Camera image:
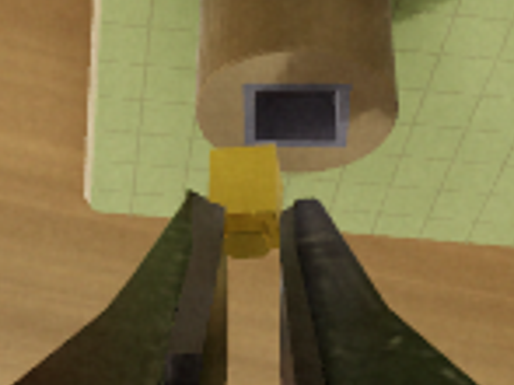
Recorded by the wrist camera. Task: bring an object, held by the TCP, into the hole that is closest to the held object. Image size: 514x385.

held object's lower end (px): (246, 166)
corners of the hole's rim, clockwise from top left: (253, 89), (340, 89), (336, 141), (254, 141)
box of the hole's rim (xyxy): [253, 89, 340, 141]
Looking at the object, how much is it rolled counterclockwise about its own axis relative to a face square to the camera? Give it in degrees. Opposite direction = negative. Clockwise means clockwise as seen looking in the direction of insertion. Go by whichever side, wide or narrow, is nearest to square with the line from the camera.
8
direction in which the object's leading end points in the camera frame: [0.02, -0.76, 0.65]
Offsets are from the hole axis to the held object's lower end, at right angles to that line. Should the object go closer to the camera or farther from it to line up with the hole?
Closer
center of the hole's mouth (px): (296, 116)
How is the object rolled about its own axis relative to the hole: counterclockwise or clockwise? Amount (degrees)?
counterclockwise, 7 deg
